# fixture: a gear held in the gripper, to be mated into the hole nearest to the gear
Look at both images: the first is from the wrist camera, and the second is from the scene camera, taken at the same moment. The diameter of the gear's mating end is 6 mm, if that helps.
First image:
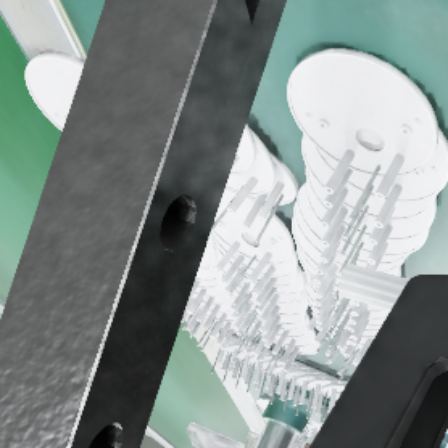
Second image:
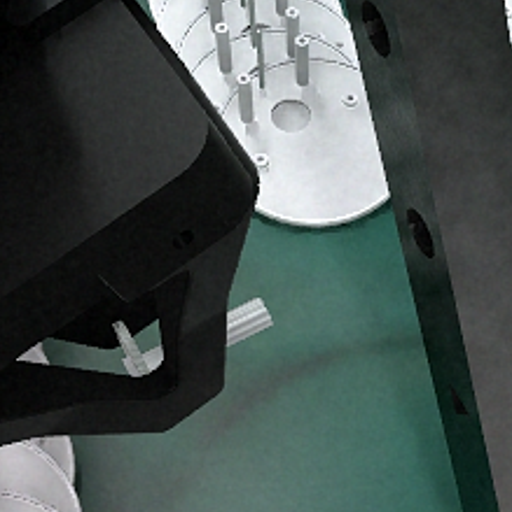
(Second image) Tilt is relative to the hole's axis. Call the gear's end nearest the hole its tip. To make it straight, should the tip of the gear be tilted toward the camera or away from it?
The tip should be tilted 2° away from the camera.

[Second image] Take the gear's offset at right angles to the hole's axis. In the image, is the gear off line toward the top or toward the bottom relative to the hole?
Toward the bottom

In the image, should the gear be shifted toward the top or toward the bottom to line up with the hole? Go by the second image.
Toward the top

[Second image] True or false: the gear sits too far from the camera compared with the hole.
False

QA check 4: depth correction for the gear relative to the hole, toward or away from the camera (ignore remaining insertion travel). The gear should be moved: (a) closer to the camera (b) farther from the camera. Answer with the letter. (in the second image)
b

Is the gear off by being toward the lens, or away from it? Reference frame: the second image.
Toward the lens, 2.6 mm.

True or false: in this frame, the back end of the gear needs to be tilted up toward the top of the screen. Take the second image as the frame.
True

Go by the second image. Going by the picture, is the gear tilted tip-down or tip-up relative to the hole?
tip-up
